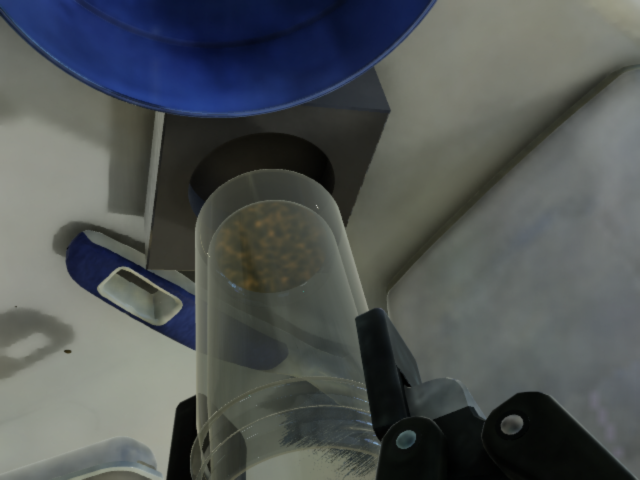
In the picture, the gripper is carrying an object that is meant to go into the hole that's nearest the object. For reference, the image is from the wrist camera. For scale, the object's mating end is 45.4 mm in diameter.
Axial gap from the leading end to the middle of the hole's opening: 15.2 mm
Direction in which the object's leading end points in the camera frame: [-0.14, -0.57, 0.81]
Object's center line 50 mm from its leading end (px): [285, 338]
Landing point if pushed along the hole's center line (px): [262, 195]
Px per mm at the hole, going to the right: 3.1
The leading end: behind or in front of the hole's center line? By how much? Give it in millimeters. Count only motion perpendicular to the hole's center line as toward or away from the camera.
Behind, 2.5 mm
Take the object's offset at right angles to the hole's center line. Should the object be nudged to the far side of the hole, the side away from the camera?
No
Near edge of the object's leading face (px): [257, 167]
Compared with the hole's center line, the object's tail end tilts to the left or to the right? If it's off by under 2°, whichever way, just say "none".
none
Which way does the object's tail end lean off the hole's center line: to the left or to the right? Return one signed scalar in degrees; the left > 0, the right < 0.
1
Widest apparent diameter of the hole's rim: 147 px
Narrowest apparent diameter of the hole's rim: 105 px
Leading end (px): [268, 229]
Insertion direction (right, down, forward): [-0.18, -0.73, 0.66]
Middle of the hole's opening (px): [262, 189]
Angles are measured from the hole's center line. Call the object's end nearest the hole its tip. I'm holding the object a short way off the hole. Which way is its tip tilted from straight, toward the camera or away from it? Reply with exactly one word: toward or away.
away
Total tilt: 13°
